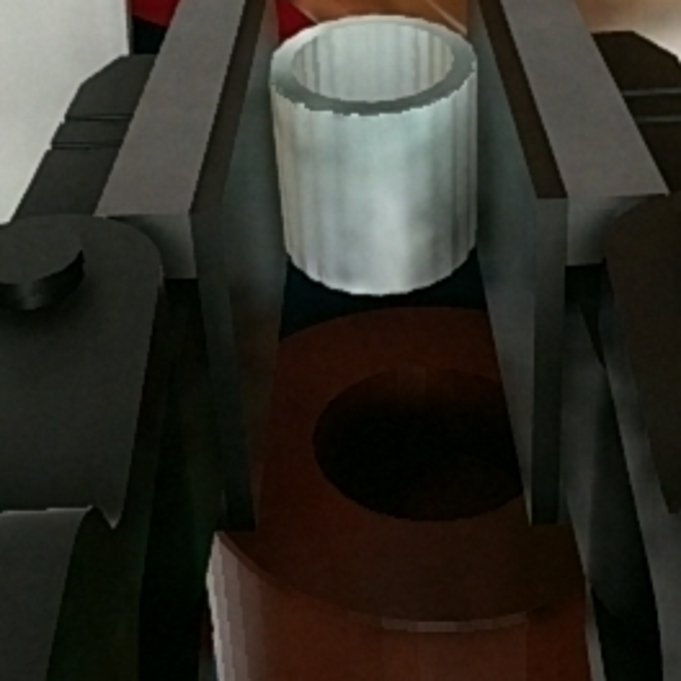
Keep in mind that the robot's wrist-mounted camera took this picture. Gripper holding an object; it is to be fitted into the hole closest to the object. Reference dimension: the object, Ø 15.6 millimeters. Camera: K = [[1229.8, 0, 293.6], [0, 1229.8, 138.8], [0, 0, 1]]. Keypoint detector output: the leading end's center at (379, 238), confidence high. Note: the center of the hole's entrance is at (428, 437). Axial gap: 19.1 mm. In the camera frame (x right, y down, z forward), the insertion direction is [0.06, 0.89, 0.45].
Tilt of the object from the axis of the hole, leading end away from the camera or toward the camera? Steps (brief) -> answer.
Leading end at (379, 238)
10 mm back along its center line: (375, 134)
If it were straight, that would be at (376, 128)
The difference has a component of 5.7 px toward the camera
At about 5.72 px/mm, that's 5.7 / 5.72 = 1.0 mm
Its rear end leans asin(1.0 / 10) = 6° that way, so its leading end points away from the camera
Final answer: away
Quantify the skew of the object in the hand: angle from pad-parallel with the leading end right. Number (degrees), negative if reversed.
0
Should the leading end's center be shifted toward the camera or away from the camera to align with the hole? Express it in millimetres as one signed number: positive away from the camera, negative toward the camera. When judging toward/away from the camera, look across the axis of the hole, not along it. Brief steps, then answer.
Leading end at (379, 238), hole at (428, 437)
Gap along the axis ≈ 19.1 mm
Pushed straight in, it lands at (385, 423)
Its miss has a component of 13.9 px away from the camera
Scale that way ≈ 7.54 px/mm
Offset = 13.9 / 7.54 = 1.8 mm
Final answer: -1.8
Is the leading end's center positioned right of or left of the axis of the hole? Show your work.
Leading end at (379, 238), hole at (428, 437)
Gap along the axis ≈ 19.1 mm
Pushed straight in, it lands at (385, 423)
Its miss has a component of 42.6 px left
Scale that way ≈ 11.46 px/mm
Offset = 42.6 / 11.46 = 3.7 mm
Final answer: left
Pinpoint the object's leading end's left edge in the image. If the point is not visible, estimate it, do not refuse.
(283, 240)
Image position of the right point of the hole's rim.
(545, 437)
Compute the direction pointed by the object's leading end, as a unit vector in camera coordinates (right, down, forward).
[0.07, 0.84, 0.53]
